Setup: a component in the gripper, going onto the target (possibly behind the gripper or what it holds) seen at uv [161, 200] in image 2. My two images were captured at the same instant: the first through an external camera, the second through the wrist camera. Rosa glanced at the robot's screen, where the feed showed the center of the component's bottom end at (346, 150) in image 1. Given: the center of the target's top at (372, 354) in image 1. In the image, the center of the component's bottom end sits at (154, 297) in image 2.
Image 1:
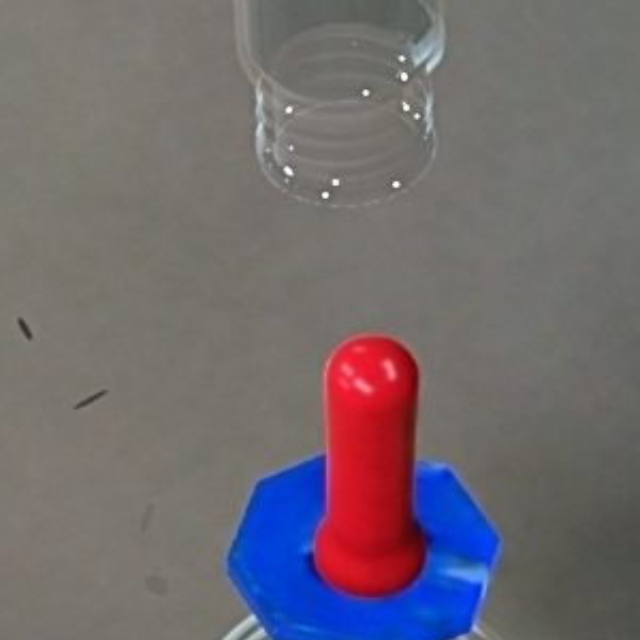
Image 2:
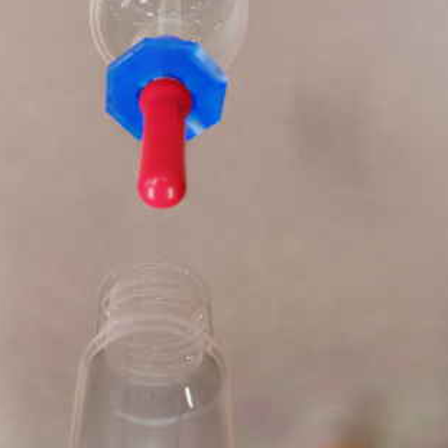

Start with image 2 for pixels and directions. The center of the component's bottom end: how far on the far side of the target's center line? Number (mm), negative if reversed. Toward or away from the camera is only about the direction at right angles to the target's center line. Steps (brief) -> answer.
Image 2: leading end at (154, 297), target at (161, 200)
Image 1: leading end at (346, 150), target at (372, 354)
Let g be the gap along the axis, d the offset away from image 2's camera, and s the offset to the right in image 2
s ≈ -0.4 mm
In image 2 it looks 19.8 mm out along the axis: 0.7 g + 0.71 d = 19.8
In image 1 it looks 26.2 mm out along the axis: 0.65 g - 0.64 d + 0.4 s = 26.2
Solving: g = 34.5 mm, d = -6.1 mm
=> -6.1
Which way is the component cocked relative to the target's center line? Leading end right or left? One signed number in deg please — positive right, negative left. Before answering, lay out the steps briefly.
Leading end at (154, 297)
30 mm back along its center line: (152, 433)
If it were straight, that would be at (147, 444)
The difference has a component of 4.4 px right
At about 6.04 px/mm, that's 4.4 / 6.04 = 0.7 mm
Its tail end leans asin(0.7 / 30) = 1° that way, so its leading end points left
=> -1
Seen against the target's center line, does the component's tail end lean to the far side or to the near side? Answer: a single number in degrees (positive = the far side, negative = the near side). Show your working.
Leading end at (154, 297)
30 mm back along its center line: (152, 433)
If it were straight, that would be at (147, 444)
The difference has a component of 9.7 px to the near side
At about 2.81 px/mm, that's 9.7 / 2.81 = 3.5 mm
Its tail end leans asin(3.5 / 30) = 7° that way, so its leading end points to the far side
=> -7
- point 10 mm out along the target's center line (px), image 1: (372, 304)
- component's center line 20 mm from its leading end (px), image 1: (340, 31)
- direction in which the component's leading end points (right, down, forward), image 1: [0.07, 0.74, 0.67]
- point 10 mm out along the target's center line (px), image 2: (159, 229)
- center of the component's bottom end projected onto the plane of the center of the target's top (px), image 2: (160, 182)
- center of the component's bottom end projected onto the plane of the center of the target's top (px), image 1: (345, 325)
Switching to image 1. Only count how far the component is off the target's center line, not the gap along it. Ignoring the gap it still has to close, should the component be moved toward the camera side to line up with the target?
Yes
